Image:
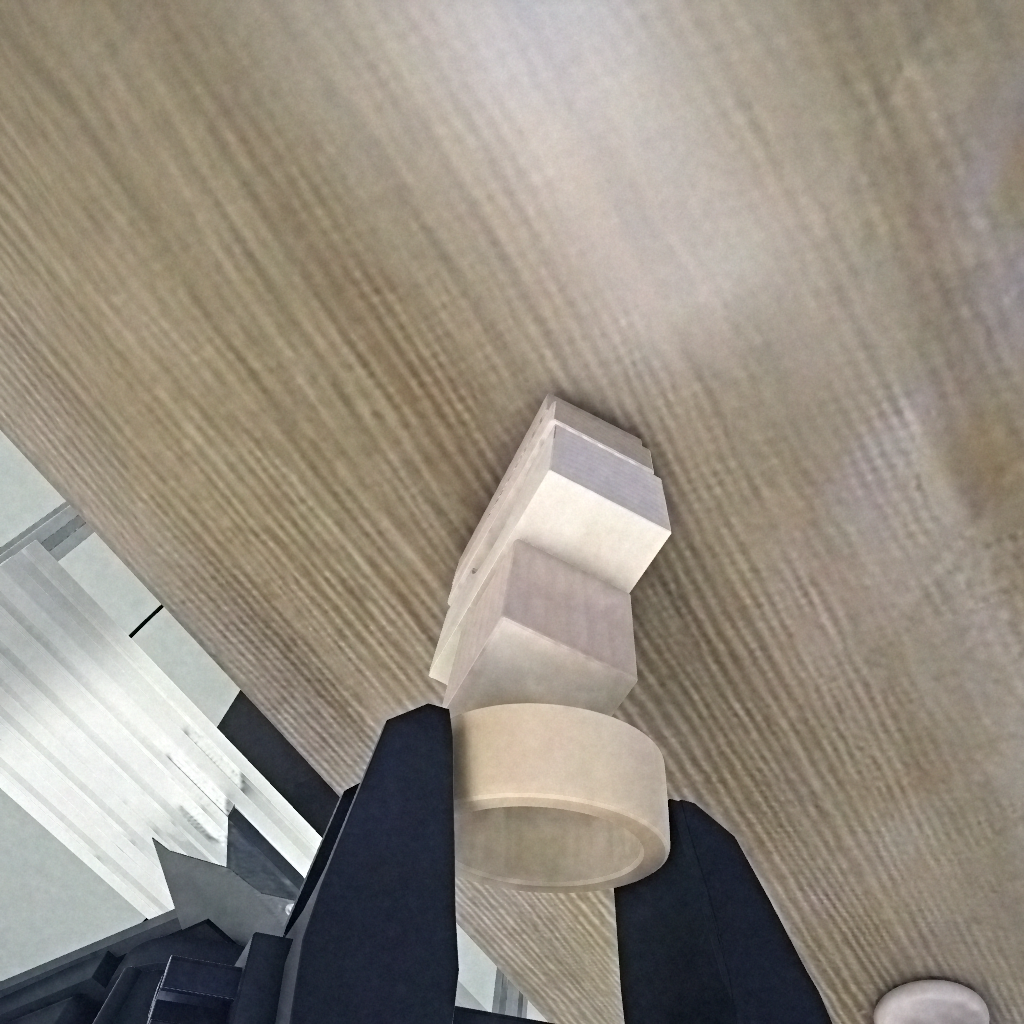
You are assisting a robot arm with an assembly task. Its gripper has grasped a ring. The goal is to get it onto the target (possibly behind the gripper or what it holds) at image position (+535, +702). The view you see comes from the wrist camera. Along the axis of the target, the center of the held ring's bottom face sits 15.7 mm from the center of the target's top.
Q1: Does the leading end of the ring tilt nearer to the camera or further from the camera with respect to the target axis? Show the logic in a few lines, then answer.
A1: If it were straight, the ring would be seen about 44° from end-on
It's seen about 64° from end-on
Its back end leans 64 - 44 = 20° further from the camera, so its leading end points nearer to the camera
Final answer: Nearer
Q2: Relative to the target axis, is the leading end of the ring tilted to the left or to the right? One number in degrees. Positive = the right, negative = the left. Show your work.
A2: Leading end at (541, 764)
10 mm back along its center line: (539, 821)
If it were straight, that would be at (537, 809)
The difference has a component of 2.4 px to the right
At about 6.18 px/mm, that's 2.4 / 6.18 = 0.4 mm
Its back end leans asin(0.4 / 10) = 2° that way, so its leading end points to the left
Final answer: -2
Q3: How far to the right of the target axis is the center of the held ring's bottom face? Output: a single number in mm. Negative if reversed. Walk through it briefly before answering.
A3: Leading end at (541, 764), target at (535, 702)
Gap along the axis ≈ 15.7 mm
Pushed straight on, it lands at (546, 704)
Its miss has a component of 10.9 px to the right
Scale that way ≈ 5.27 px/mm
Offset = 10.9 / 5.27 = 2.1 mm
Final answer: 2.1
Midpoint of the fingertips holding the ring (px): (539, 780)
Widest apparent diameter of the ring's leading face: 243 px
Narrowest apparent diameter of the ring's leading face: 110 px
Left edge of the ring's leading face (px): (421, 755)
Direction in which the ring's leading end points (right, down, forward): [0.07, -0.72, 0.69]
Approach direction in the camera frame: [0.09, -0.44, 0.89]
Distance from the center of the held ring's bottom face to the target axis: 2.1 mm
